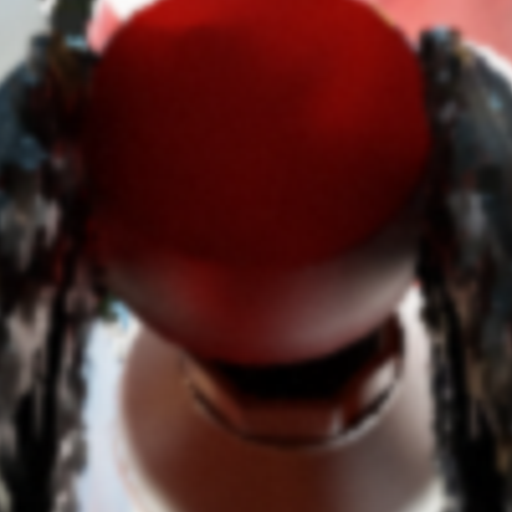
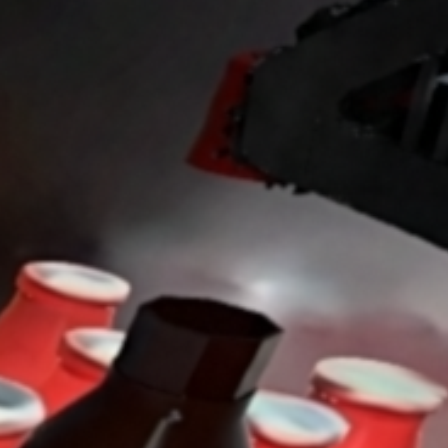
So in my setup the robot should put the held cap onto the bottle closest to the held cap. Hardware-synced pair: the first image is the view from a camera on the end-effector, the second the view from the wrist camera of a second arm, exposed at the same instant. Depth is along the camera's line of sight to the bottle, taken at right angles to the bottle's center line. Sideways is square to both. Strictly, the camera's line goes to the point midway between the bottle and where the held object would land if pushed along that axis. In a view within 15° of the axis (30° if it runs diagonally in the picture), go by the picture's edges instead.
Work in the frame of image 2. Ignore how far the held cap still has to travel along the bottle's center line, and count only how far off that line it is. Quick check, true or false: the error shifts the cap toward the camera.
True

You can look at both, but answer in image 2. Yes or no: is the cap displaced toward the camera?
Yes

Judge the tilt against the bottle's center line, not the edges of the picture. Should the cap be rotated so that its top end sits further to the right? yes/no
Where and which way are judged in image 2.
yes

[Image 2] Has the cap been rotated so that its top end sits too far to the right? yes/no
no

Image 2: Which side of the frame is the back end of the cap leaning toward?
Left
